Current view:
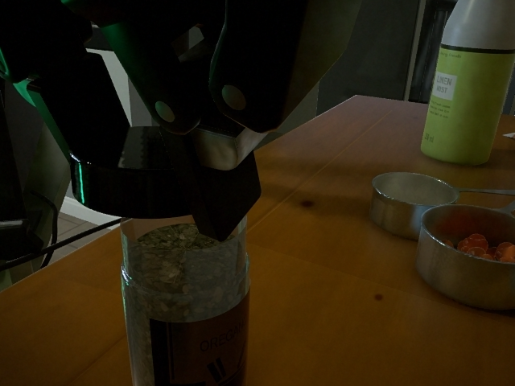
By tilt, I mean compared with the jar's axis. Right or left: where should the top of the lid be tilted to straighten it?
left
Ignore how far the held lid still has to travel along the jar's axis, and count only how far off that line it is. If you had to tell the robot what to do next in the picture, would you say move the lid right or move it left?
I'd say move it right.
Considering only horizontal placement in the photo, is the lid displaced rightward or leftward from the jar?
It's displaced leftward.
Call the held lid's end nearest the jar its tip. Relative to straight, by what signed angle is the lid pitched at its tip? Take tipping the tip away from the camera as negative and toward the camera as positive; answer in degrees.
+2°
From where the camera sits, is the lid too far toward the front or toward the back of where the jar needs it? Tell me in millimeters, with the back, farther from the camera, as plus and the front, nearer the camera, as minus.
-2.9 mm
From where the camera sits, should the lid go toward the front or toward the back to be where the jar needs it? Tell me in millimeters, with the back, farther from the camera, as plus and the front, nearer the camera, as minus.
+2.9 mm
